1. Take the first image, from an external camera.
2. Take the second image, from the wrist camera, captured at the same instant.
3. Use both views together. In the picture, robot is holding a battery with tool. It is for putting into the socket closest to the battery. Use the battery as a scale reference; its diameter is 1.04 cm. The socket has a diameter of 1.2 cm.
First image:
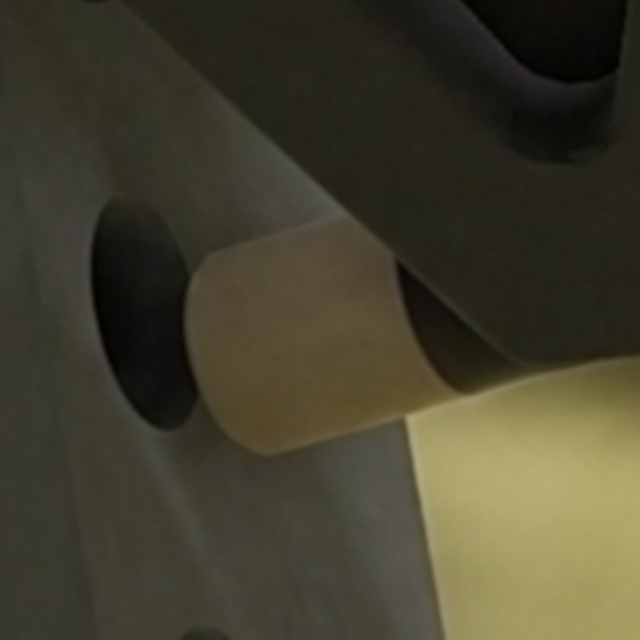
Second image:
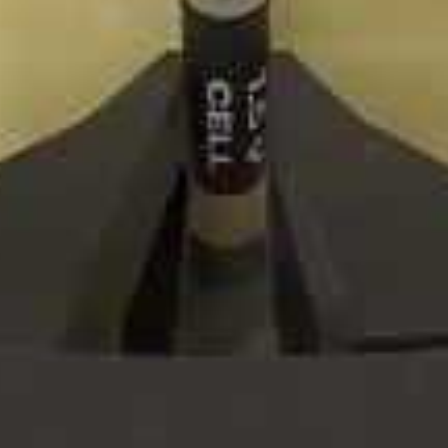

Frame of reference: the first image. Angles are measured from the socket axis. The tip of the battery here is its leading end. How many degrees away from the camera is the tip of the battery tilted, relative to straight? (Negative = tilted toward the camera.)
2°

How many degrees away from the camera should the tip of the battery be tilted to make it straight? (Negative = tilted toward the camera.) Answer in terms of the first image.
-2°

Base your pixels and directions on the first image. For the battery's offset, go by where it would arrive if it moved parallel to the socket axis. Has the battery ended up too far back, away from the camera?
Yes

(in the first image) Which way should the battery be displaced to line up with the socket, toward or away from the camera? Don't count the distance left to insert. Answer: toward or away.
toward

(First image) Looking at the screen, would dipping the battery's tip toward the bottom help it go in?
No

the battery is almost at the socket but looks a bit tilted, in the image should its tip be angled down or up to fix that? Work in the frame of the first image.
its tip should be angled up.

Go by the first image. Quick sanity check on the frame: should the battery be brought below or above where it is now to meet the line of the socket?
Above
